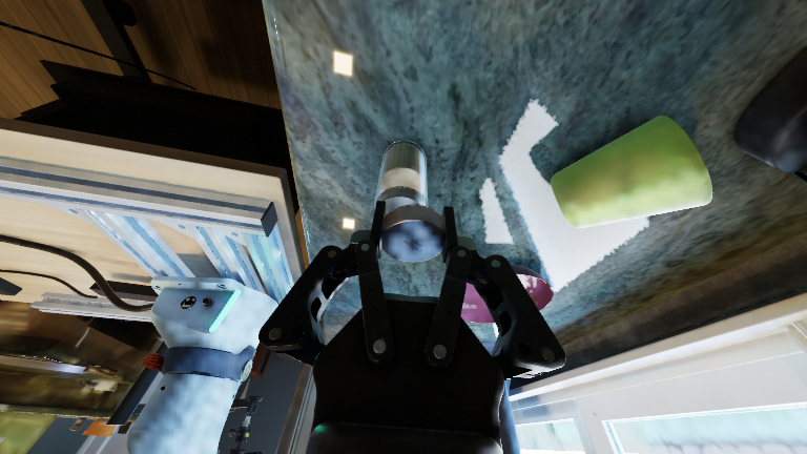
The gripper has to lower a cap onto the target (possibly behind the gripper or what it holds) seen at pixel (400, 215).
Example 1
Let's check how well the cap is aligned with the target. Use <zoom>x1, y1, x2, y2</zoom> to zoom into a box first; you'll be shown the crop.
<zoom>350, 130, 500, 280</zoom>
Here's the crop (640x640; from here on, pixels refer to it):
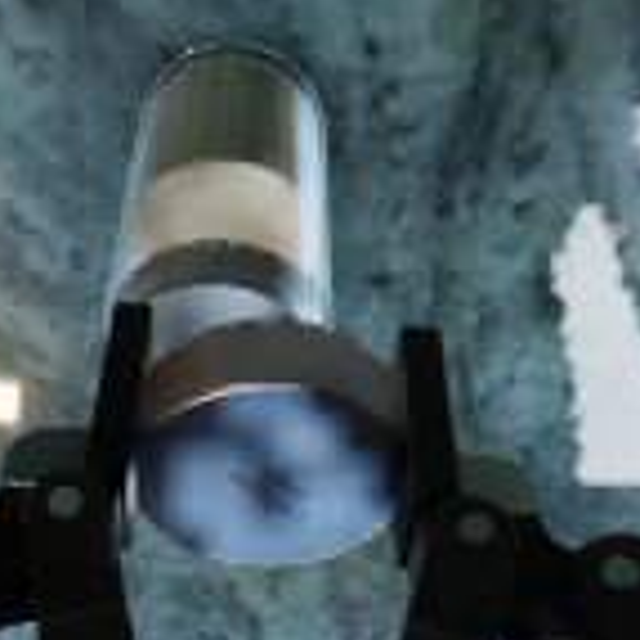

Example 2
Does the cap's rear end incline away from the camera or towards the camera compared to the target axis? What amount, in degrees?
Towards, 0.8 degrees

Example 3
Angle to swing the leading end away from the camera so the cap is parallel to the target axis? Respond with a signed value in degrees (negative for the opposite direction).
-0.8

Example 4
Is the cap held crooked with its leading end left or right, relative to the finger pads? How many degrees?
Left, 0.7 degrees

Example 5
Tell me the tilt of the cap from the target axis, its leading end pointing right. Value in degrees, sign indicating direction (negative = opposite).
-0.3

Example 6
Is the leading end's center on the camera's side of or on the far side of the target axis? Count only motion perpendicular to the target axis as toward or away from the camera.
Camera's side

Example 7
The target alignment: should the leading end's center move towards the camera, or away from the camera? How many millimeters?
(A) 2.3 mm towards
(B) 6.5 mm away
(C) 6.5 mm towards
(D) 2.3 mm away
B

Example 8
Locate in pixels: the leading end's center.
(268, 418)

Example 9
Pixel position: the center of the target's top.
(215, 365)

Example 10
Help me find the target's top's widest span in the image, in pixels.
217 px

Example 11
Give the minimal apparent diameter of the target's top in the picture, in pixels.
156 px

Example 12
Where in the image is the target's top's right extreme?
(324, 371)

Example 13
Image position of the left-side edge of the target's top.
(106, 359)

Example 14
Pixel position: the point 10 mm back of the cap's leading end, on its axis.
(267, 463)

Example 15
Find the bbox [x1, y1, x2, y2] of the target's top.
[107, 280, 323, 437]

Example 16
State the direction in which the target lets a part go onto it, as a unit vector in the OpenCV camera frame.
[0.05, -0.73, 0.68]

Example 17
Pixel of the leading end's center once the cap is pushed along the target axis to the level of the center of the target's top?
(270, 342)

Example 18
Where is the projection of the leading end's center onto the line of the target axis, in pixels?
(209, 441)

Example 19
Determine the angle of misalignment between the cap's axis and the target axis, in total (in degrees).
0.8 degrees
